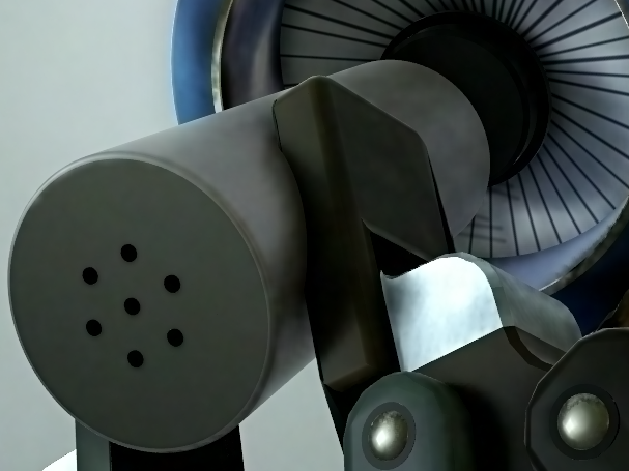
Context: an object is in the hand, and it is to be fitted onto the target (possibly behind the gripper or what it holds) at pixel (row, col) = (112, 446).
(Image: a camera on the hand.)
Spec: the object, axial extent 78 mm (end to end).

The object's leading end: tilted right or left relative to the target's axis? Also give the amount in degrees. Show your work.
Leading end at (393, 157)
50 mm back along its center line: (256, 236)
If it were straight, that would be at (244, 280)
The difference has a component of 11.2 px right
At about 7.38 px/mm, that's 11.2 / 7.38 = 1.5 mm
Its back end leans asin(1.5 / 50) = 2° that way, so its leading end points left
Answer: Left, 2°
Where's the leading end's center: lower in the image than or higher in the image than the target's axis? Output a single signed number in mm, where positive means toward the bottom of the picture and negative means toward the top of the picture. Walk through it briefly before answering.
Leading end at (393, 157), target at (446, 112)
Gap along the axis ≈ 25.3 mm
Pushed straight on, it lands at (446, 114)
Its miss has a component of 2.6 px toward the bottom of the picture
Scale that way ≈ 5.38 px/mm
Offset = 2.6 / 5.38 = 0.5 mm
Answer: 0.5
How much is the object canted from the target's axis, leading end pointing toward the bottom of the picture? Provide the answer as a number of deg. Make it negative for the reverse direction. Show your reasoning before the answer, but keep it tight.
Leading end at (393, 157)
50 mm back along its center line: (256, 236)
If it were straight, that would be at (244, 280)
The difference has a component of 45.4 px toward the top of the picture
At about 7.5 px/mm, that's 45.4 / 7.5 = 6.1 mm
Its back end leans asin(6.1 / 50) = 7° that way, so its leading end points toward the bottom of the picture
Answer: 7
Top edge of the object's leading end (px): (400, 60)
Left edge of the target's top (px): (368, 101)
